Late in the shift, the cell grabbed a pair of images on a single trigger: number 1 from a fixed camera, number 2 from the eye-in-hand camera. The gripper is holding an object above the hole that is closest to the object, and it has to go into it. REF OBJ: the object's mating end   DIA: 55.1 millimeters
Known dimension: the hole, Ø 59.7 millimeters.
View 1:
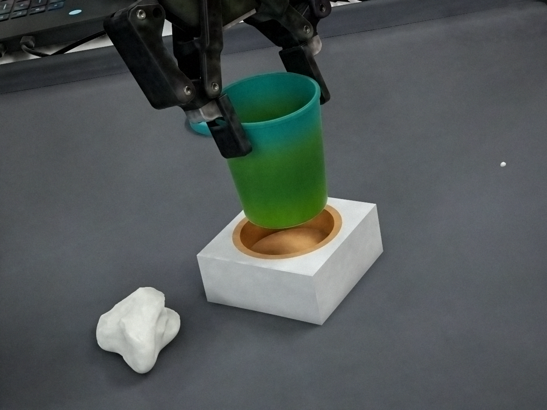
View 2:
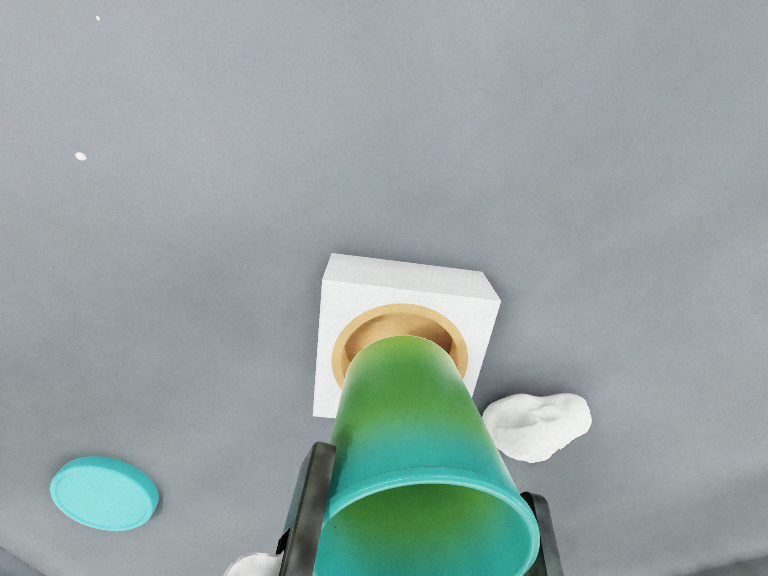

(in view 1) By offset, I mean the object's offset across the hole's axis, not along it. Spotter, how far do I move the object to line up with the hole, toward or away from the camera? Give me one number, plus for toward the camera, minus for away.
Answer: -1.0 mm
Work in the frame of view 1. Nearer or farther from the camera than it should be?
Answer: nearer
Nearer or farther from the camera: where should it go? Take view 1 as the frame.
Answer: farther
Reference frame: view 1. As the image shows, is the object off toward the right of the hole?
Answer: Yes
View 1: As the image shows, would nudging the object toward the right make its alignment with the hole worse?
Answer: Yes
